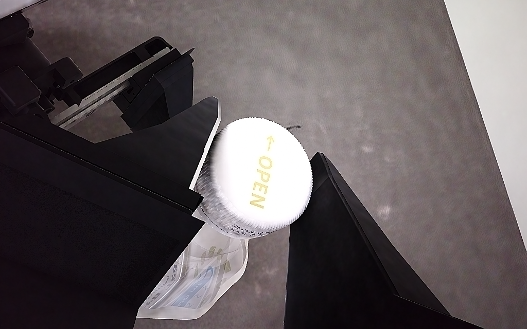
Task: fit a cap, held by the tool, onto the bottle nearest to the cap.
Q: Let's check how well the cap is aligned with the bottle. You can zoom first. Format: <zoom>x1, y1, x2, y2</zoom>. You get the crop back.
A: <zoom>130, 90, 340, 300</zoom>
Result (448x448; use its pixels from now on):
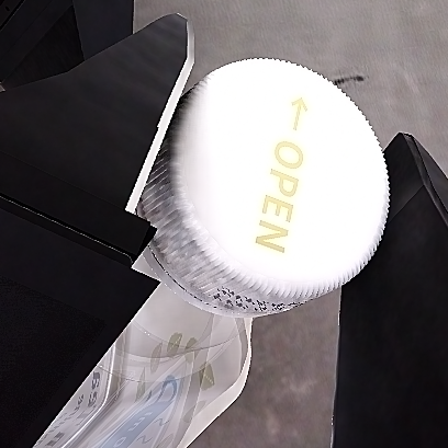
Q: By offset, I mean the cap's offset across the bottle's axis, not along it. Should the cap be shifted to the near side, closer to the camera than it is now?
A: Yes
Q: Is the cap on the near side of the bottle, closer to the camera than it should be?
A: No
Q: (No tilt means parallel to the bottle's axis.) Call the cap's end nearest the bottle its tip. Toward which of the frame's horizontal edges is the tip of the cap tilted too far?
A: Toward the bottom edge
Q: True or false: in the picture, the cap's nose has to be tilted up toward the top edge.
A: True
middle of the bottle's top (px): (192, 255)
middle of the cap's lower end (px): (234, 204)
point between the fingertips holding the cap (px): (281, 105)
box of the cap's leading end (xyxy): [126, 97, 333, 317]
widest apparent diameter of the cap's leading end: 228 px
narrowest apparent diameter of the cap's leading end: 199 px
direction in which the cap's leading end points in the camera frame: [-0.46, 0.30, 0.84]
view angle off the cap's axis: 29°
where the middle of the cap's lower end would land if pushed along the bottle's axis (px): (216, 213)
